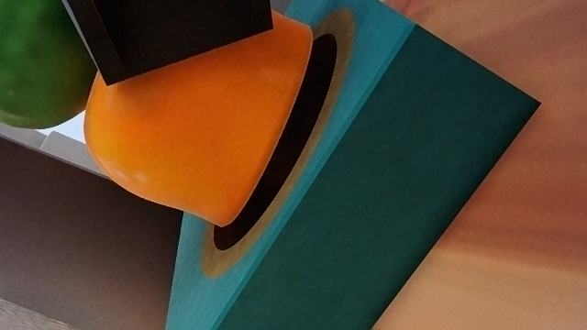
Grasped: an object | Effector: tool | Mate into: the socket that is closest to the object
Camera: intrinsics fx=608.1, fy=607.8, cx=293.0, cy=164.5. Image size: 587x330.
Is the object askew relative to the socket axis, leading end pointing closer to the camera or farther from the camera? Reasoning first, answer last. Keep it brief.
If it were straight, the object would be seen about 78° from end-on
It's seen about 82° from end-on
Its tail end leans 82 - 78 = 4° farther from the camera, so its leading end points closer to the camera
Answer: Closer
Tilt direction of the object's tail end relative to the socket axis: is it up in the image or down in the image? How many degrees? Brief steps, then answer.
Leading end at (266, 128)
30 mm back along its center line: (96, 53)
If it were straight, that would be at (100, 39)
The difference has a component of 13.6 px down in the image
At about 6.31 px/mm, that's 13.6 / 6.31 = 2.2 mm
Its tail end leans asin(2.2 / 30) = 4° that way, so its leading end points up in the image
Answer: Down, 4°
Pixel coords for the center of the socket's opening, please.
(270, 140)
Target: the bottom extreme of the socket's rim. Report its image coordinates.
(214, 245)
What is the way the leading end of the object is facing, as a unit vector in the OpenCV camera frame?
[0.90, 0.39, 0.20]
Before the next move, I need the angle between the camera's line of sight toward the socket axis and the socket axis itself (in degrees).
77°
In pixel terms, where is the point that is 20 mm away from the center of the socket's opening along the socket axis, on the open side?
(165, 85)
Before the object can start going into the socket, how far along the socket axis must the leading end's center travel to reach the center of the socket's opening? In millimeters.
2.0 mm
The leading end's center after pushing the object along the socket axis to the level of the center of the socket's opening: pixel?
(276, 133)
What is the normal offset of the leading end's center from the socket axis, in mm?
2.3 mm
